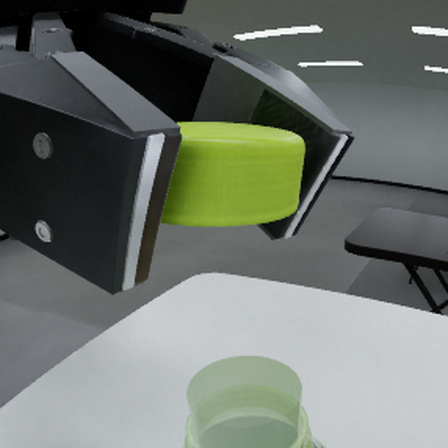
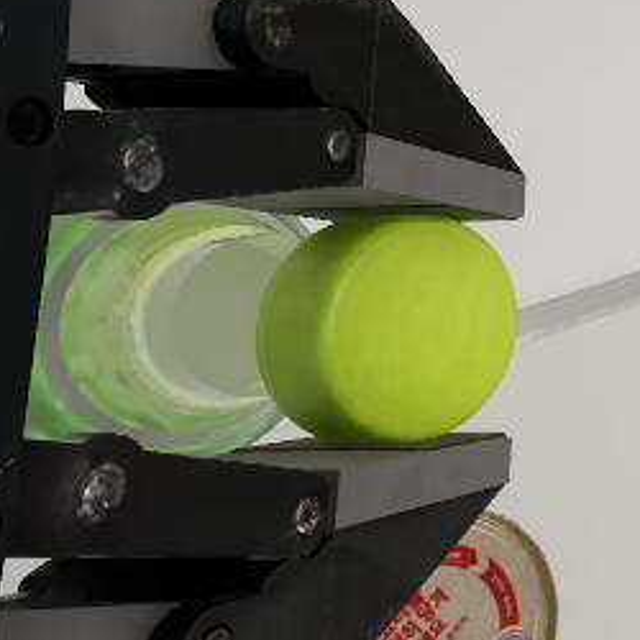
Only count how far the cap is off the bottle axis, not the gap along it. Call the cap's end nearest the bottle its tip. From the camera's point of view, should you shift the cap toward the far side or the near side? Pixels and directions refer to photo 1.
The near side

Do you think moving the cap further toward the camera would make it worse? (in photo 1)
No

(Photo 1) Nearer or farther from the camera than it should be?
farther

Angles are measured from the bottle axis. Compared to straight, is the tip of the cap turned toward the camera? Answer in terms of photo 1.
No

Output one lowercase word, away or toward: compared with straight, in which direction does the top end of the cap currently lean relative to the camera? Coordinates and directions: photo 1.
toward

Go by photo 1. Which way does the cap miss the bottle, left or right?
left

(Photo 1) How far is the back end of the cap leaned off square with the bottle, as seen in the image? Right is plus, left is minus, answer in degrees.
5°
